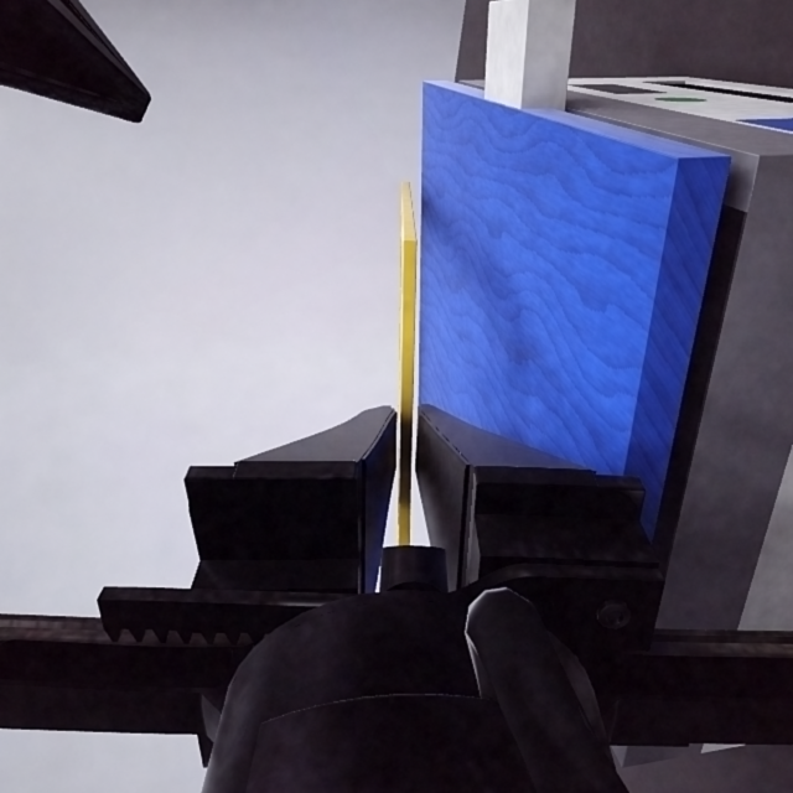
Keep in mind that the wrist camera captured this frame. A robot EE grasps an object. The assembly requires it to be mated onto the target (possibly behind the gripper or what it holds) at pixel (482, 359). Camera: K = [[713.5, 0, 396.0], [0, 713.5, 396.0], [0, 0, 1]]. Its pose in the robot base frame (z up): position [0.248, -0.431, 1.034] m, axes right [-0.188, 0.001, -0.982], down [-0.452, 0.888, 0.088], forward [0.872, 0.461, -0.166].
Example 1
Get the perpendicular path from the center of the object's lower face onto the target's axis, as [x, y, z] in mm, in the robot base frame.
[-27.3, -9.9, 0.0]
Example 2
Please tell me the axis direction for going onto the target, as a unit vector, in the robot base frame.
[0.00, 0.00, -1.00]
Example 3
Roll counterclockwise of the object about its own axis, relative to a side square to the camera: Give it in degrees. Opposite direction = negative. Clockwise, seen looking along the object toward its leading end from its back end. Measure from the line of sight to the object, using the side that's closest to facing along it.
-19
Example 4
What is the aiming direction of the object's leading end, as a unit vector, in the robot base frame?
[-0.19, 0.01, -0.98]
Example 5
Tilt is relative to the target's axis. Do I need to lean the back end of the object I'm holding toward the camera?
Yes.
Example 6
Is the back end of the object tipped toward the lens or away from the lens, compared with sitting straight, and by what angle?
Away from the lens, 10°
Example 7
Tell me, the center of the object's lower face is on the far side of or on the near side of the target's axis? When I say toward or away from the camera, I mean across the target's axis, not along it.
far side
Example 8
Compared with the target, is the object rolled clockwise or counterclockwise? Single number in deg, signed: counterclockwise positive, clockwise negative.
5
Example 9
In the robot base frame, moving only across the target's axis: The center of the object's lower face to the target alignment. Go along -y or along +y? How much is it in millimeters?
9.9 mm -y
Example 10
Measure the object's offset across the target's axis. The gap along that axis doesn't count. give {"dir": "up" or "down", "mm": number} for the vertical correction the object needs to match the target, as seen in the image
{"dir": "down", "mm": 2.6}
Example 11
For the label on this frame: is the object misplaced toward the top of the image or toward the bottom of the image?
Top
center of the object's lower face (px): (409, 357)
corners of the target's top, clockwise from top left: (422, 79), (679, 155), (571, 777), (417, 426)
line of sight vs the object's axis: 89°
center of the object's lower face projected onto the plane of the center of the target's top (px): (457, 353)
